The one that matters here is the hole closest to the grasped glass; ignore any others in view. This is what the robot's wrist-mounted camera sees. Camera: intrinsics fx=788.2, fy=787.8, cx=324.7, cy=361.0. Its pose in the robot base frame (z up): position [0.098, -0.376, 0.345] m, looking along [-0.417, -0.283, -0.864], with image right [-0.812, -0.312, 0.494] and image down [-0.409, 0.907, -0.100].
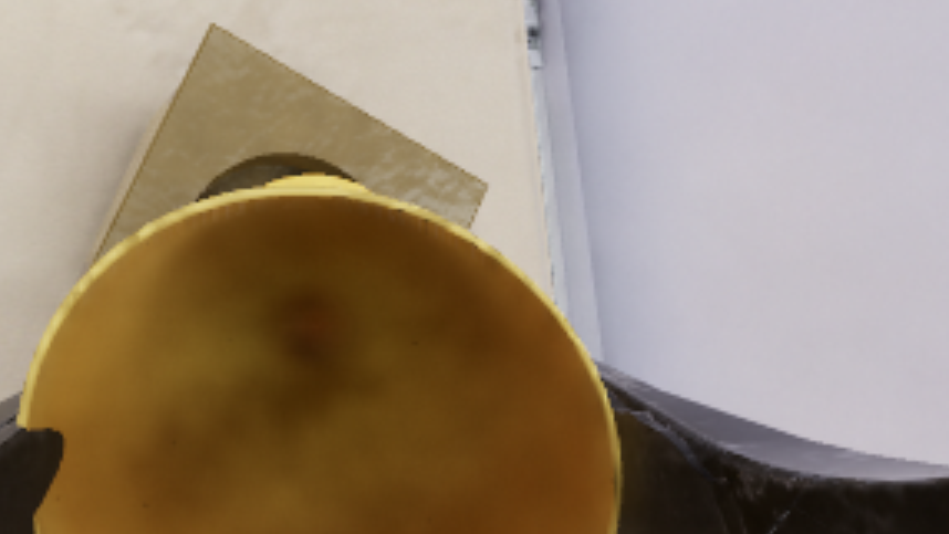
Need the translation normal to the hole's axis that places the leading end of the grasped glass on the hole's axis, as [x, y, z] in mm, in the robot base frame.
[8.8, -4.9, -0.4]
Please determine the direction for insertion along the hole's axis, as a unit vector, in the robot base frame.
[-0.19, -0.26, -0.95]
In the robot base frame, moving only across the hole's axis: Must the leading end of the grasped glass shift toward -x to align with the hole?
no
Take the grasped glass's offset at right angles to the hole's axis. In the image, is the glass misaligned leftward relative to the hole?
No
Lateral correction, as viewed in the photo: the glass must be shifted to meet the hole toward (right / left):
Left
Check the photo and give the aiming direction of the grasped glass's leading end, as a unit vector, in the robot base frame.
[-0.27, -0.50, -0.82]
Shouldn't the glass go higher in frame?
Yes
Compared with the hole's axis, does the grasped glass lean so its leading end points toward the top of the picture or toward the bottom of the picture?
up
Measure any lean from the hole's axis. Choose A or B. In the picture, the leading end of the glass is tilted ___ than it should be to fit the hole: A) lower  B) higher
B
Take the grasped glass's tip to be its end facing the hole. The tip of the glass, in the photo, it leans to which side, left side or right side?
right
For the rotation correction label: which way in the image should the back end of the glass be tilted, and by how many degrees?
Right, 11.4°
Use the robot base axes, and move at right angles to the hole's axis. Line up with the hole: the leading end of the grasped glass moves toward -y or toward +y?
-y
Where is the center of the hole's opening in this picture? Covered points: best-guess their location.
[288, 266]
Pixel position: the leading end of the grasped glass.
[312, 288]
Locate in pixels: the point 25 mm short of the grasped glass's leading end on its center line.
[313, 302]
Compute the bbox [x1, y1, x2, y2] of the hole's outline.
[175, 153, 395, 377]
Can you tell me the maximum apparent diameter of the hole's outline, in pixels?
225
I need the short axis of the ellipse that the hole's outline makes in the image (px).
218
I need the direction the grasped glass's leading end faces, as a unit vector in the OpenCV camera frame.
[-0.03, -0.26, 0.97]
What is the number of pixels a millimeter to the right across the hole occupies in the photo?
2.8
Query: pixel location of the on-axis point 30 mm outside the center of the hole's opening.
[306, 261]
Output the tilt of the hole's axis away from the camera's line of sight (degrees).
11.1
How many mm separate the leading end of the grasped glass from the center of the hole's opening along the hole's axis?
Hard to tell from nearly end-on: probably 0 to 18 mm. A side view would settle it.
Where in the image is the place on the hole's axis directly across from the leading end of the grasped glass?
[295, 264]
